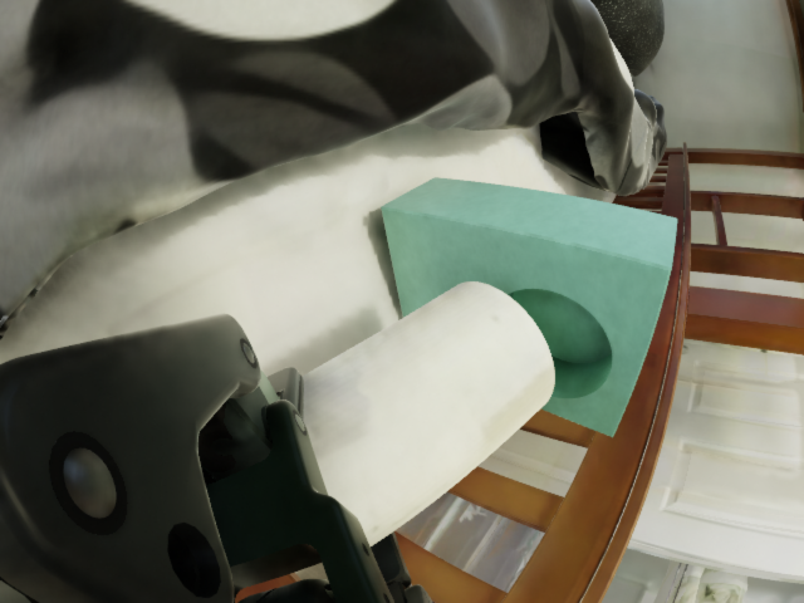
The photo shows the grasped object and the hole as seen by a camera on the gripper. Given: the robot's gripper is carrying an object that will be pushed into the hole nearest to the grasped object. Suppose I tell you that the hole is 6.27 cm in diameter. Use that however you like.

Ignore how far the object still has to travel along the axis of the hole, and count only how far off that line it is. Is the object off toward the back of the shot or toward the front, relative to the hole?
Toward the front

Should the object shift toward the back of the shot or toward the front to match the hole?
Toward the back

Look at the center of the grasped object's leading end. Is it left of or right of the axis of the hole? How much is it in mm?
Left, 18.5 mm

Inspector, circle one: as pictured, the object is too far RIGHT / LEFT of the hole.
Left

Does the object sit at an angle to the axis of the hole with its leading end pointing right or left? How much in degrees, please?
Right, 13°

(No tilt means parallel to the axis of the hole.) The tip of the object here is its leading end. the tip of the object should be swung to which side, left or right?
left

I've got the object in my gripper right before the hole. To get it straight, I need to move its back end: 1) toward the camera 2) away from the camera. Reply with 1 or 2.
1

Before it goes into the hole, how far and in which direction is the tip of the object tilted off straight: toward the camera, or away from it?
5° toward the camera
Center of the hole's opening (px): (547, 348)
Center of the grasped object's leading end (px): (495, 348)
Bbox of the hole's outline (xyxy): [488, 288, 612, 398]
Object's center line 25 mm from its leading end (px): (451, 381)
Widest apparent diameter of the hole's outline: 134 px
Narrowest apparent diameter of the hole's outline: 96 px
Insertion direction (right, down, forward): [0.63, -0.53, 0.57]
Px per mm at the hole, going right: 2.1
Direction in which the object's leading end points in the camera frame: [0.79, -0.44, 0.42]
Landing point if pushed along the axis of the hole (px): (517, 320)
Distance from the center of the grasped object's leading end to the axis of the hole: 19.0 mm
